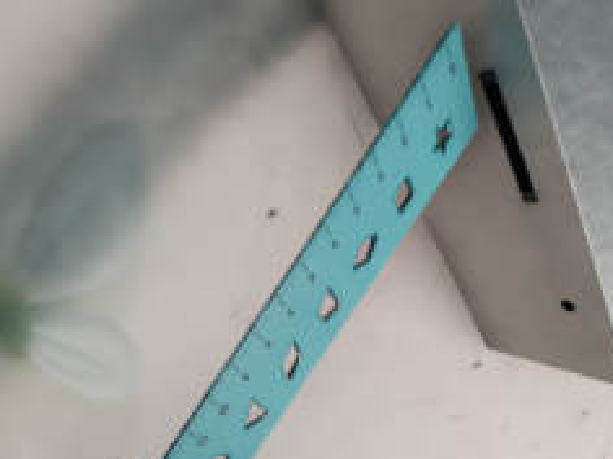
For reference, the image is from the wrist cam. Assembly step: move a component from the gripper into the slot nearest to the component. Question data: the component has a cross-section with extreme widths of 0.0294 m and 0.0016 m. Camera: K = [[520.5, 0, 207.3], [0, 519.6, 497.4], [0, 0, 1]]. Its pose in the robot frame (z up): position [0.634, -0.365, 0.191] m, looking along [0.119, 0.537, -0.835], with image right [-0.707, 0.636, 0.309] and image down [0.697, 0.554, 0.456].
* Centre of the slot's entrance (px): (509, 141)
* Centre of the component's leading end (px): (466, 78)
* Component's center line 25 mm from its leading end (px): (409, 163)
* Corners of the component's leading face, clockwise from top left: (452, 20), (458, 19), (479, 127), (473, 127)
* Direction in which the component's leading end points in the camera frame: [0.56, -0.83, -0.08]
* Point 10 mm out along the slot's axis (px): (481, 169)
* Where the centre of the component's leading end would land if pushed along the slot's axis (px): (477, 67)
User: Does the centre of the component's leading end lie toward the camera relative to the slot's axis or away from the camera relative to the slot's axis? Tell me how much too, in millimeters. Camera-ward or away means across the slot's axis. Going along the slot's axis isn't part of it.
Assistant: 6.9 mm toward
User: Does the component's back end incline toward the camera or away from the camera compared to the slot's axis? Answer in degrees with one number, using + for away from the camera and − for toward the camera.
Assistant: -3.7
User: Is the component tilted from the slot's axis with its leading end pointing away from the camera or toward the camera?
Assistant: Away
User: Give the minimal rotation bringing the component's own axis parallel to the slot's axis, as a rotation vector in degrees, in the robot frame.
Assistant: [0, 8, -8]
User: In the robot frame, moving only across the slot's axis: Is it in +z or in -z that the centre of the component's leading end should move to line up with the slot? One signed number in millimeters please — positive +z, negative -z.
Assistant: +2.1
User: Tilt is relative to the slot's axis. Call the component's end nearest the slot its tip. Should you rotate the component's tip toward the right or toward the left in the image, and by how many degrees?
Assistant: Toward the right, 10.8°
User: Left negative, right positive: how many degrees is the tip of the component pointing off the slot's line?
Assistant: -10.8°
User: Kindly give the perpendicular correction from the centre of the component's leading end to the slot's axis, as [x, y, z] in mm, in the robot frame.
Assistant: [0.0, 20.8, 2.1]
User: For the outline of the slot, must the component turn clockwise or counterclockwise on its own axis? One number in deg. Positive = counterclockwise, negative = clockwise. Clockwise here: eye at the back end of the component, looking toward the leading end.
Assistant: +18.8
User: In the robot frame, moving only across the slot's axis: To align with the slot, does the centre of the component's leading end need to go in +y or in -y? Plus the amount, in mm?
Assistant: 20.8 mm +y
